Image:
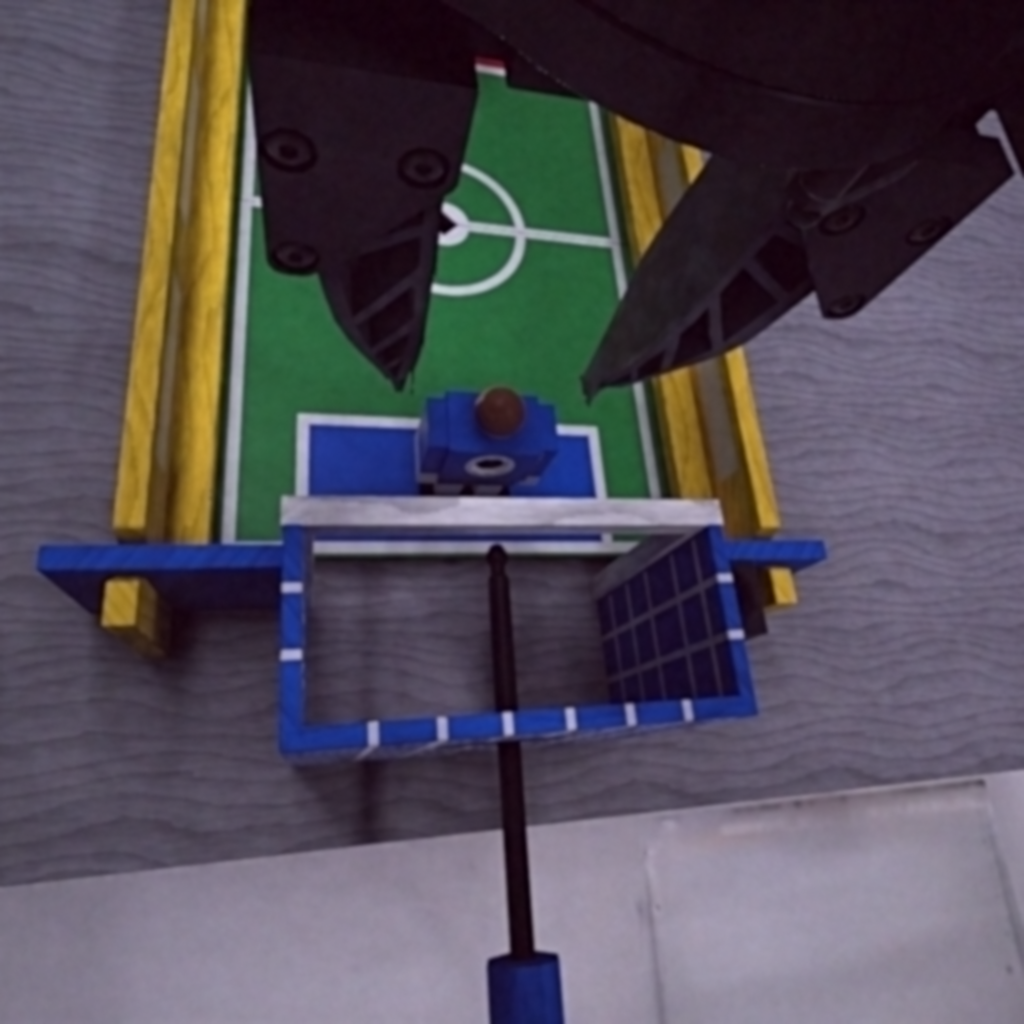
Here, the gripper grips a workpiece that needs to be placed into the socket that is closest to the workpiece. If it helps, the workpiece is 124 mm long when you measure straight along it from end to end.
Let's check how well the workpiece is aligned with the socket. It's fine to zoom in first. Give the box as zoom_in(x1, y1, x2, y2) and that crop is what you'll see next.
zoom_in(390, 410, 640, 660)
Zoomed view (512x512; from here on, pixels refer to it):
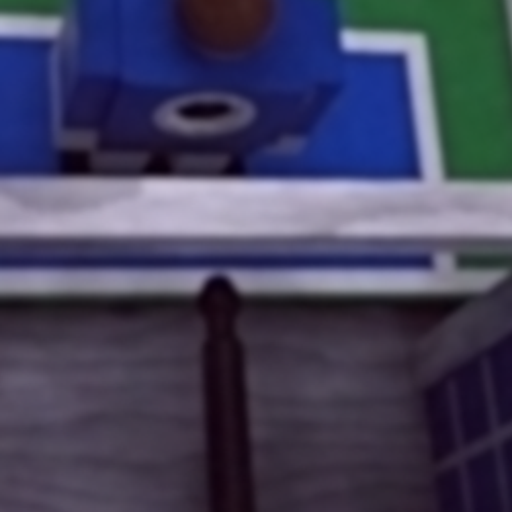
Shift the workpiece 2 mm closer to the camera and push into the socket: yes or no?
No. That move goes the wrong way. Shift the workpiece 2 mm farther from the camera. Then push it straight in.
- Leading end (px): (217, 275)
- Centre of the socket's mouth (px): (204, 115)
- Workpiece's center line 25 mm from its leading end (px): (231, 495)
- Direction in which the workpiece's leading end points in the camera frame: [-0.07, -0.93, 0.35]
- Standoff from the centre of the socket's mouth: 21 mm
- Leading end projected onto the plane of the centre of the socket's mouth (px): (204, 110)
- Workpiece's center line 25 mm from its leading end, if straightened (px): (234, 495)
